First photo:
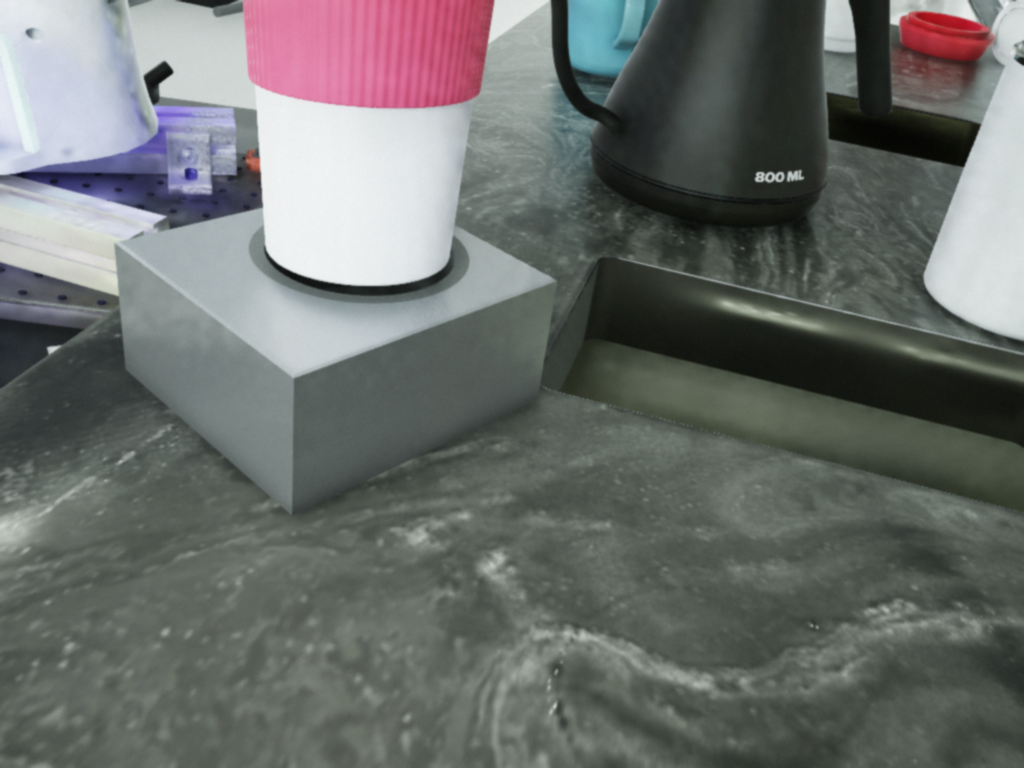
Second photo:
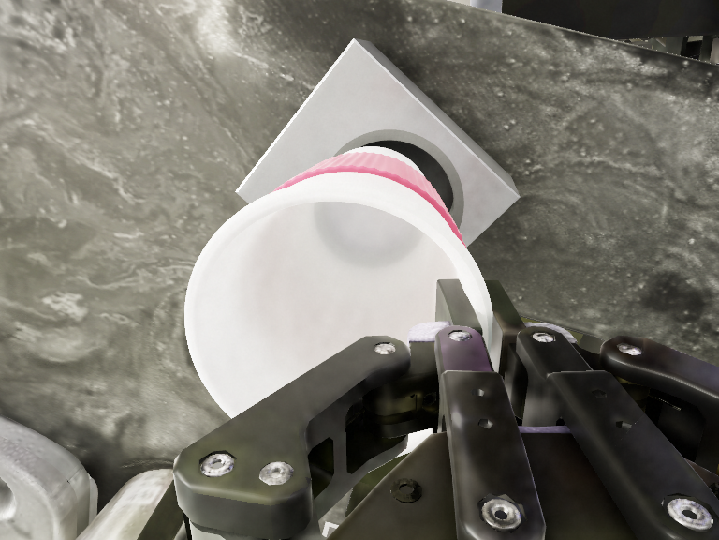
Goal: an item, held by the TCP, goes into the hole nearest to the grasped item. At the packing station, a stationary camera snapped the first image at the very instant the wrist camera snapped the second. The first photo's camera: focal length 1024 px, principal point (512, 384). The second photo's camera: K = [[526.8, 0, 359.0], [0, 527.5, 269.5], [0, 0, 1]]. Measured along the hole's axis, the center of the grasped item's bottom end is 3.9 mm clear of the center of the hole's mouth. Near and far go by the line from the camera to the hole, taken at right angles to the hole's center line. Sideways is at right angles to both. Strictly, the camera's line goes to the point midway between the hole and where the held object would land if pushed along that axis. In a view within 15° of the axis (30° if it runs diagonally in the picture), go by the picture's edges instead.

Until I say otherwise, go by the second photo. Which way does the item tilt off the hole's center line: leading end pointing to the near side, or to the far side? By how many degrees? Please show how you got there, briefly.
If it were straight, the item would be seen about 17° from end-on
It's seen about 14° from end-on
Its back end leans 17 - 14 = 3° to the near side, so its leading end points to the far side
=> 3 degrees to the far side
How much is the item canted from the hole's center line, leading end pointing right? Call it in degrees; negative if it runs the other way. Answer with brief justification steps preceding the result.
Leading end at (372, 206)
50 mm back along its center line: (365, 231)
If it were straight, that would be at (356, 233)
The difference has a component of 7.0 px right
At about 2.07 px/mm, that's 7.0 / 2.07 = 3.4 mm
Its back end leans asin(3.4 / 50) = 4° that way, so its leading end points left
=> -4
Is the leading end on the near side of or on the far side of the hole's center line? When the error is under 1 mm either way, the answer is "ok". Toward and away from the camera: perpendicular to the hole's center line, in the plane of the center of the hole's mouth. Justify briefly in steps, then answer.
The second photo: leading end at (372, 206), hole at (389, 204)
The first photo: leading end at (358, 252), hole at (361, 250)
Let g be the gap along the axis, d the offset away from the second photo's camera, and s the offset to the right in the second photo
s ≈ -8.1 mm
In the second photo it looks 5.3 mm out along the axis: 0.28 g + 0.96 d + 0.05 s = 5.3
In the first photo it looks -0.6 mm out along the axis: 0.9 g - 0.26 d + 0.35 s = -0.6
Solving: g = 3.9 mm, d = 4.8 mm
=> far side
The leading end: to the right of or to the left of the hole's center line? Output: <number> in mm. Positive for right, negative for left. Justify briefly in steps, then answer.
Leading end at (372, 206), hole at (389, 204)
Gap along the axis ≈ 3.9 mm
Pushed straight in, it lands at (373, 205)
Its miss has a component of 14.1 px left
Scale that way ≈ 1.74 px/mm
Offset = 14.1 / 1.74 = 8.1 mm
=> -8.1
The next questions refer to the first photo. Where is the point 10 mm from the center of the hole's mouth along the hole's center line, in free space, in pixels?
(362, 226)
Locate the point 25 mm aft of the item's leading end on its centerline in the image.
(361, 187)
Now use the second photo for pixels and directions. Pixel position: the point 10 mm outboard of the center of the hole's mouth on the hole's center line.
(387, 209)
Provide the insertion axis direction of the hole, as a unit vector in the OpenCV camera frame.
[0.17, -0.37, 0.91]
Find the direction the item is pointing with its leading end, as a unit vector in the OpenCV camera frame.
[0.09, -0.35, 0.93]
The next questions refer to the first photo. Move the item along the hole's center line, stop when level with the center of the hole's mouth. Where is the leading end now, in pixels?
(358, 261)
